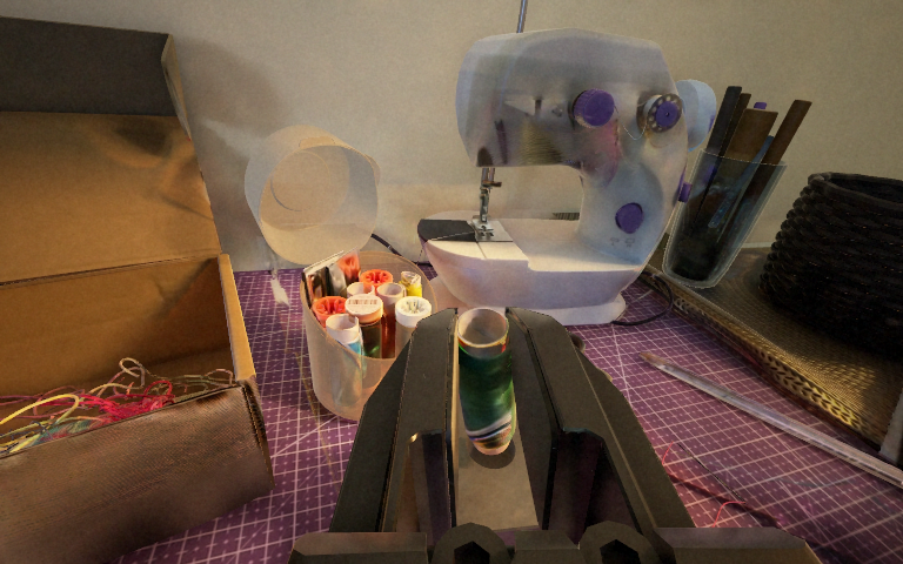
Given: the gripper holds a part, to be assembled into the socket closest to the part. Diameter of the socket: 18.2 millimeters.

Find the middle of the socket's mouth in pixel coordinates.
(490, 446)

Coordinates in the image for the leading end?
(490, 436)

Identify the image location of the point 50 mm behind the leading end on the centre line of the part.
(483, 341)

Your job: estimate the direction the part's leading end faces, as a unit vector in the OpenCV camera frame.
[0.11, 0.75, 0.65]

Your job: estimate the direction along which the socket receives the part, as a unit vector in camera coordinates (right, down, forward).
[-0.09, 0.86, 0.50]

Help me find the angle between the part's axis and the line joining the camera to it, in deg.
27°

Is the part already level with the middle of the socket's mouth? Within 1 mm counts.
No

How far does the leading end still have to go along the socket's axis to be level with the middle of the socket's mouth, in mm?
10 mm

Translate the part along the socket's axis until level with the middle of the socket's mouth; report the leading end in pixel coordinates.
(486, 455)

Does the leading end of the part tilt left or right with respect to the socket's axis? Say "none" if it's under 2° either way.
Right

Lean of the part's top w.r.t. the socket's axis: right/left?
Left

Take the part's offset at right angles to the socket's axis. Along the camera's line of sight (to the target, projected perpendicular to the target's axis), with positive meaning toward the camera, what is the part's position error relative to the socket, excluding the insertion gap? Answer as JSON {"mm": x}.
{"mm": 4}

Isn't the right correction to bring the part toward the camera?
No

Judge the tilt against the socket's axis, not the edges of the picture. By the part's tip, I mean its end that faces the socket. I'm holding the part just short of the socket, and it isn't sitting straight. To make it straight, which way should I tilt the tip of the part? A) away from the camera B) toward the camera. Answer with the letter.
B
